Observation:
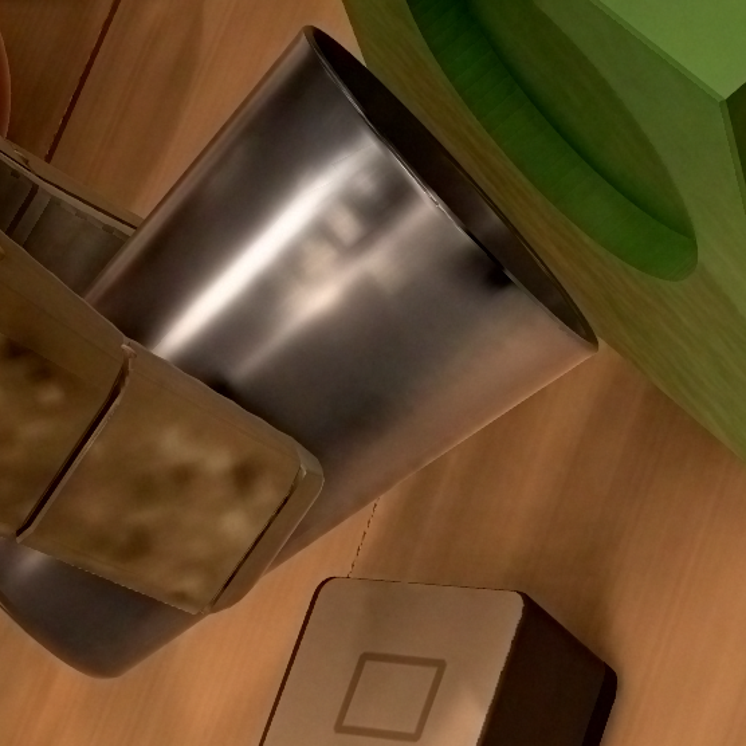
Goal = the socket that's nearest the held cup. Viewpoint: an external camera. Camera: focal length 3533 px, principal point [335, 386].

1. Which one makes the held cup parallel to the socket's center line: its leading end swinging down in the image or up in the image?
down

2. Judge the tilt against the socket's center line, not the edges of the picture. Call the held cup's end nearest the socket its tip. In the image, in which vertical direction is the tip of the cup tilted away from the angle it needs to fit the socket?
Up

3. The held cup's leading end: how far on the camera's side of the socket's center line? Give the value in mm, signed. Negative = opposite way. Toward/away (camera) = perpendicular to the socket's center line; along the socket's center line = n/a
-1

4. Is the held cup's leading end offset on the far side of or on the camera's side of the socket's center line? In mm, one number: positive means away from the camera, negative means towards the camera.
+1

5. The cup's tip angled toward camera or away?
toward

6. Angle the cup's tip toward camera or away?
away
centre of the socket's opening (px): [544, 110]
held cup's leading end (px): [455, 185]
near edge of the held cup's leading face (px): [441, 200]
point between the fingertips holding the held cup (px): [230, 434]
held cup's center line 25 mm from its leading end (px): [347, 282]
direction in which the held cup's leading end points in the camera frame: [0.74, -0.66, -0.15]
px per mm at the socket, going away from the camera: 1.6
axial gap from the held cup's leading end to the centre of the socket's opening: 20 mm
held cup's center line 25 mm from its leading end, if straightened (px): [345, 277]
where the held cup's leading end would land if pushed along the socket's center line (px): [543, 110]
